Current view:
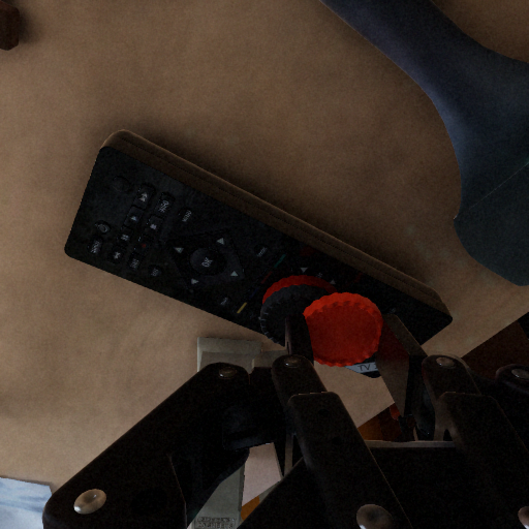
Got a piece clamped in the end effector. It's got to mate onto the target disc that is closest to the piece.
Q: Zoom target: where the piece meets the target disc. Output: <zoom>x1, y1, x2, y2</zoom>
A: <zoom>230, 180, 480, 430</zoom>
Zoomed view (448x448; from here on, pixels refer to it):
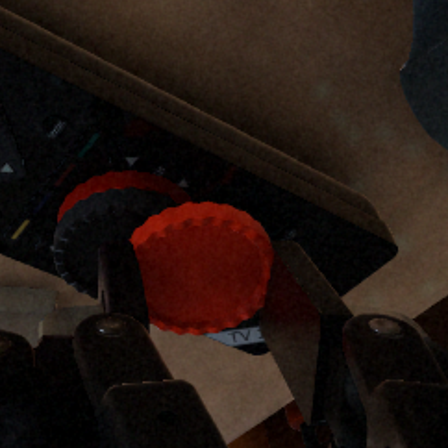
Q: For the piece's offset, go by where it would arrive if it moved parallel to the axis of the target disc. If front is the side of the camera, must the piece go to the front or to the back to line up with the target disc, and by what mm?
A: To the back, 1.0 mm.
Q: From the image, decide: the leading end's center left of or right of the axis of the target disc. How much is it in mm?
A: 15.3 mm right
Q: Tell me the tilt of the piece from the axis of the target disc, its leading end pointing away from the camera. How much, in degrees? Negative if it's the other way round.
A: 8
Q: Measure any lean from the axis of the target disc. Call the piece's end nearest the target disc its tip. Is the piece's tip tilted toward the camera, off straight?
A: No.
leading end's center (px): (195, 261)
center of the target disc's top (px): (126, 258)
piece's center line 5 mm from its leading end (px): (199, 276)
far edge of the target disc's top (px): (133, 304)
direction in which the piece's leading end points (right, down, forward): [0.00, -0.53, 0.85]
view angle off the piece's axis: 41 degrees
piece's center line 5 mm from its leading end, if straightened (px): (198, 278)
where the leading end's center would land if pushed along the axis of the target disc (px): (193, 249)
